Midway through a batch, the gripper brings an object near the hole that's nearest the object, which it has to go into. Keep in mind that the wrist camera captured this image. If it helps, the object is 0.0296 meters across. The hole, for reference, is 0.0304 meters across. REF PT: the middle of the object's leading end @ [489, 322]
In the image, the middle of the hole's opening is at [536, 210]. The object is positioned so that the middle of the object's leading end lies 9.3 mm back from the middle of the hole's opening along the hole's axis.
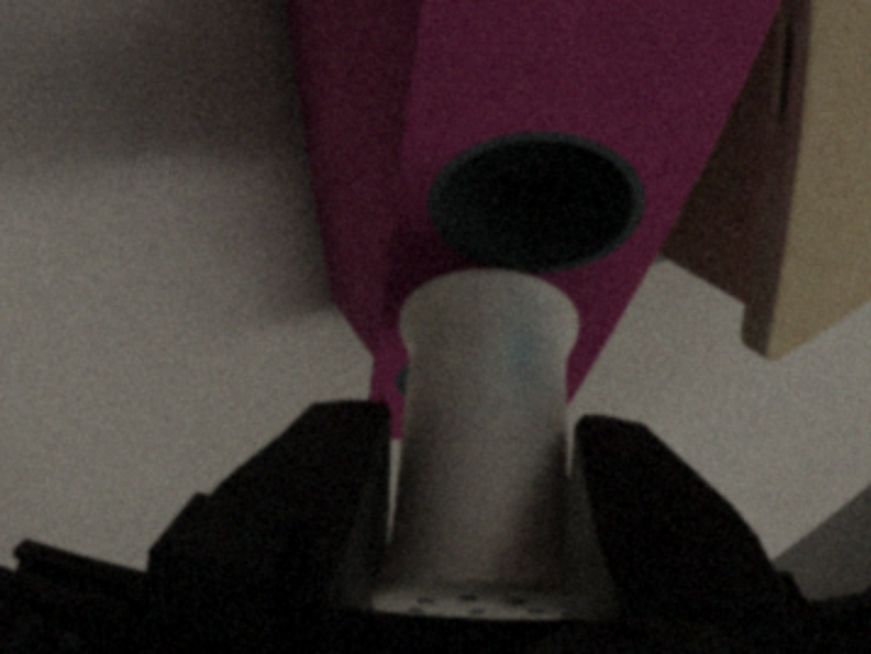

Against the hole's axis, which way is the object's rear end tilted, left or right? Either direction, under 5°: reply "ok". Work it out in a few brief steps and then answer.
Leading end at [489, 322]
30 mm back along its center line: [482, 486]
If it were straight, that would be at [480, 490]
The difference has a component of 2.6 px right
At about 6.96 px/mm, that's 2.6 / 6.96 = 0.4 mm
Its rear end leans asin(0.4 / 30) = 1° that way, so its leading end points left
So: ok
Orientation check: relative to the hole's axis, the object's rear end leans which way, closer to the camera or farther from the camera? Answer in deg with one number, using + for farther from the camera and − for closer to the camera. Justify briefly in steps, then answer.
If it were straight, the object would be seen about 58° from end-on
It's seen about 55° from end-on
Its rear end leans 58 - 55 = 3° closer to the camera, so its leading end points farther from the camera
So: -3
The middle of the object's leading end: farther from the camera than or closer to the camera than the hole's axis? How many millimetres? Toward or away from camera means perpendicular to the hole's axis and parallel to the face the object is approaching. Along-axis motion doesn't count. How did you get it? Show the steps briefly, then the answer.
Leading end at [489, 322], hole at [536, 210]
Gap along the axis ≈ 9.3 mm
Pushed straight in, it lands at [491, 277]
Its miss has a component of 67.2 px farther from the camera
Scale that way ≈ 3.68 px/mm
Offset = 67.2 / 3.68 = 18.3 mm
So: 18.3 mm farther
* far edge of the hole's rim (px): [533, 267]
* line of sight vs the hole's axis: 50°
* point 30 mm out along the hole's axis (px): [537, 381]
